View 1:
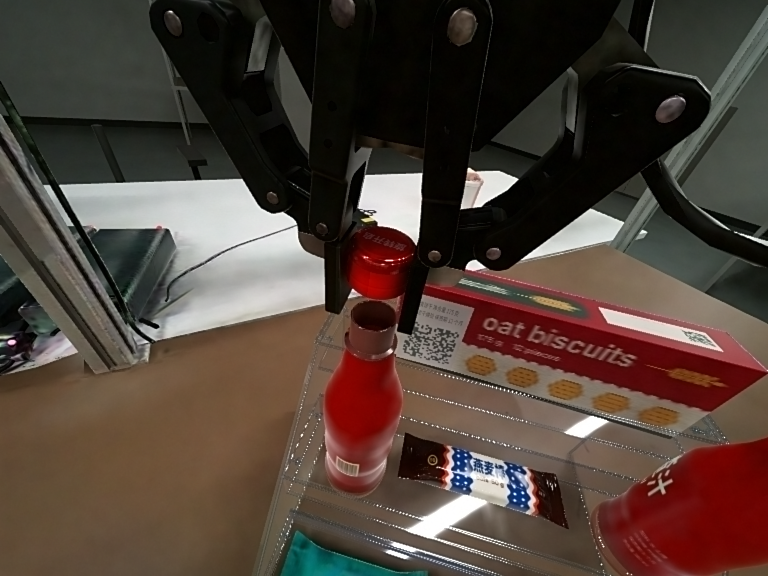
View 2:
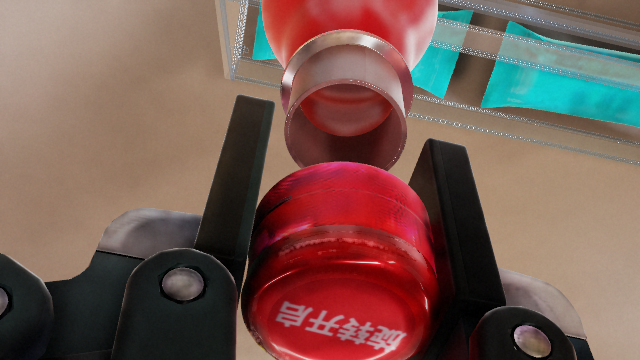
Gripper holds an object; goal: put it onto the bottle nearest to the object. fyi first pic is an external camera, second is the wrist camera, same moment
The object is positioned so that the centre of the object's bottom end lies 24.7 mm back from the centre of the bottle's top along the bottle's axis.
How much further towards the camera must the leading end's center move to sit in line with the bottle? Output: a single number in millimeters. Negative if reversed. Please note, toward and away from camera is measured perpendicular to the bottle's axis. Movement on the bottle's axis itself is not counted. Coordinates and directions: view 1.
-3.2

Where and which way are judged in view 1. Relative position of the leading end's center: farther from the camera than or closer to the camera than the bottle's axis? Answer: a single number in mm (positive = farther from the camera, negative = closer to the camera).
-3.2

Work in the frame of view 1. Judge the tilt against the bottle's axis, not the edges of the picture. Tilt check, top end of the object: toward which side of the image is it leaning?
Right

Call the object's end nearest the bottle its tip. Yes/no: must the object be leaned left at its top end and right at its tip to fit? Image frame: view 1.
yes

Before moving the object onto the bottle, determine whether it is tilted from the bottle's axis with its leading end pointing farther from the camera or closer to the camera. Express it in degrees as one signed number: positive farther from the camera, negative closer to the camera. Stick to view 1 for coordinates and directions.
5
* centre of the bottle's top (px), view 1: (374, 314)
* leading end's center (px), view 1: (378, 278)
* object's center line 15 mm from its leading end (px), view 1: (382, 250)
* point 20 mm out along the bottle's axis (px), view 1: (378, 282)
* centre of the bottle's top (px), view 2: (345, 135)
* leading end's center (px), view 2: (340, 229)
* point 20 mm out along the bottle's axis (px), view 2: (343, 196)
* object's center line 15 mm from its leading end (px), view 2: (341, 302)
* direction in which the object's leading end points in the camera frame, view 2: [0.03, -0.63, 0.78]
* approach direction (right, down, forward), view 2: [0.05, -0.56, 0.83]
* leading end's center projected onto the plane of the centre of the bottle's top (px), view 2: (343, 149)
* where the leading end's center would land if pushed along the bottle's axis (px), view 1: (373, 318)
